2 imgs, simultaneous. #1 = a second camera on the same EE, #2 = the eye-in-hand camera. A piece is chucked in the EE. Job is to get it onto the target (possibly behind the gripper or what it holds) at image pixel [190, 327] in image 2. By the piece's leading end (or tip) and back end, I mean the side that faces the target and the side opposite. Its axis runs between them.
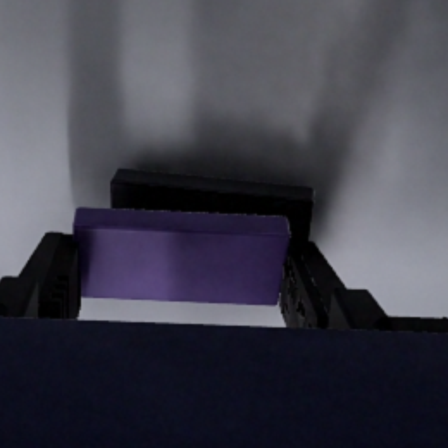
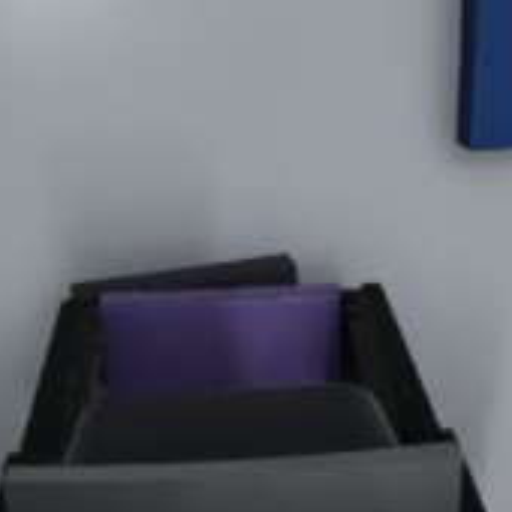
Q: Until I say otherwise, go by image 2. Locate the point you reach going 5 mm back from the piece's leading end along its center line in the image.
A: (224, 348)
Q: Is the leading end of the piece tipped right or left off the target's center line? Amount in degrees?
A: Right, 8 degrees
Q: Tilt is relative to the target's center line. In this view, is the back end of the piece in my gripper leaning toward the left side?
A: Yes
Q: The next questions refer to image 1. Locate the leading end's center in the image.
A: (179, 247)
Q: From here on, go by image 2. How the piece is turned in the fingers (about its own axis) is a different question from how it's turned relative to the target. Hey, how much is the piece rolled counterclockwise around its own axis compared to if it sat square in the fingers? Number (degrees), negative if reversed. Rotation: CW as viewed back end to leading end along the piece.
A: -1
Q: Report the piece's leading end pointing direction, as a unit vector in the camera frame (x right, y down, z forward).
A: [-0.03, -0.19, 0.98]
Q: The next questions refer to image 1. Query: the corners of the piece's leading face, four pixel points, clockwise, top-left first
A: (75, 204), (288, 214), (275, 286), (77, 277)
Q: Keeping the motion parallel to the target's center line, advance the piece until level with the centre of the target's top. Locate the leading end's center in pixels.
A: (184, 229)
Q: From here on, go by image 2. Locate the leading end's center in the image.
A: (223, 338)
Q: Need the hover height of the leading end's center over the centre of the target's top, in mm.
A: 7.0 mm
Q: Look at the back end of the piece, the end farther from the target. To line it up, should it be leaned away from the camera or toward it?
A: Away
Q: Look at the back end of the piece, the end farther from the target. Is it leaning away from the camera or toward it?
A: Toward it
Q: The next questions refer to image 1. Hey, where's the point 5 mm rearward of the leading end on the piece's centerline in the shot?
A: (179, 262)
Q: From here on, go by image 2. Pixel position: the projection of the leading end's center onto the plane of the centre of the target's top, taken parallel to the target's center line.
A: (216, 321)
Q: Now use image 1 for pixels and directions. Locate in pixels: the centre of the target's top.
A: (207, 230)
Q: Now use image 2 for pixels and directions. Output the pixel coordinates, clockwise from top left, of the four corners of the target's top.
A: (68, 295), (299, 262), (302, 354), (84, 389)
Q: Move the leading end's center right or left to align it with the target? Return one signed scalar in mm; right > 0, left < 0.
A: -4.9
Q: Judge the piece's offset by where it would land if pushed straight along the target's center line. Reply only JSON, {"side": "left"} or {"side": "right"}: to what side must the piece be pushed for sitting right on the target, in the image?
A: {"side": "left"}
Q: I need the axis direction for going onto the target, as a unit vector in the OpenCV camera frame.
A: [-0.21, -0.27, 0.94]
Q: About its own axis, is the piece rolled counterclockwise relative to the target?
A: No
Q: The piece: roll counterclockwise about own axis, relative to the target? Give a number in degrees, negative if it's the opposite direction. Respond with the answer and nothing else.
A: -3
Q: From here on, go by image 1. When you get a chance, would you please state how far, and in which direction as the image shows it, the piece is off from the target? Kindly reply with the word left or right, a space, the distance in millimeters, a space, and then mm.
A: left 4.8 mm
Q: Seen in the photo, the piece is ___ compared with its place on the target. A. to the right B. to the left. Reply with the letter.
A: B
